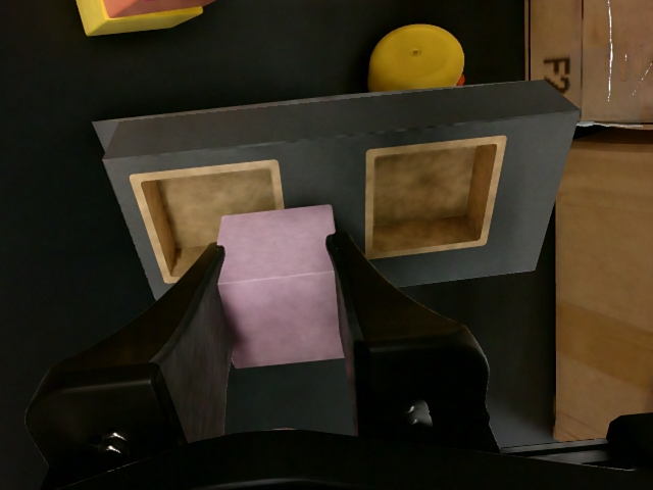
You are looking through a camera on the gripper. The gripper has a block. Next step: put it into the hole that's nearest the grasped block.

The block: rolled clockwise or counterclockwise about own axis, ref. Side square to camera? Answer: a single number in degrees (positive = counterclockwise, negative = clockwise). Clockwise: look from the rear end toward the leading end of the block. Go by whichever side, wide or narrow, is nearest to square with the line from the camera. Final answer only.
+8
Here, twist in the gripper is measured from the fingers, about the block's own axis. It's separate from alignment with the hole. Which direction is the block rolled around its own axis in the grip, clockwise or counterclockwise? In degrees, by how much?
Counterclockwise, 1°
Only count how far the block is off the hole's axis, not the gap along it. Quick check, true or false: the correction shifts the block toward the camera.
True
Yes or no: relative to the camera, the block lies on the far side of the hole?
Yes
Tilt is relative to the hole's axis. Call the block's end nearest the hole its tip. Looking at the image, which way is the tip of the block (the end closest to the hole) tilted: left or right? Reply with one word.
right
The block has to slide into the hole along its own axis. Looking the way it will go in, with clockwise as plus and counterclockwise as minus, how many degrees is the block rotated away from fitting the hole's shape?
-2°
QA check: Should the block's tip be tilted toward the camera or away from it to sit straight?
The tip should be tilted 2° toward the camera.
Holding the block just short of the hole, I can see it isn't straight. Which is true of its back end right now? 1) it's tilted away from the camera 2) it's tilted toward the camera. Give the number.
2
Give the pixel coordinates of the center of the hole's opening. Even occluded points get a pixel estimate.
[217, 226]
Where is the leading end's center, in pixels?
[283, 252]
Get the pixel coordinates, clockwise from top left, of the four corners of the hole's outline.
[138, 181], [270, 167], [283, 264], [170, 277]
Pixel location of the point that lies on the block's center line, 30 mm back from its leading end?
[283, 316]
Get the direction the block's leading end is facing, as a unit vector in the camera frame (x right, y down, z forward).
[-0.07, -0.60, 0.80]
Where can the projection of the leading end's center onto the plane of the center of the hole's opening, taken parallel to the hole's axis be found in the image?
[283, 248]
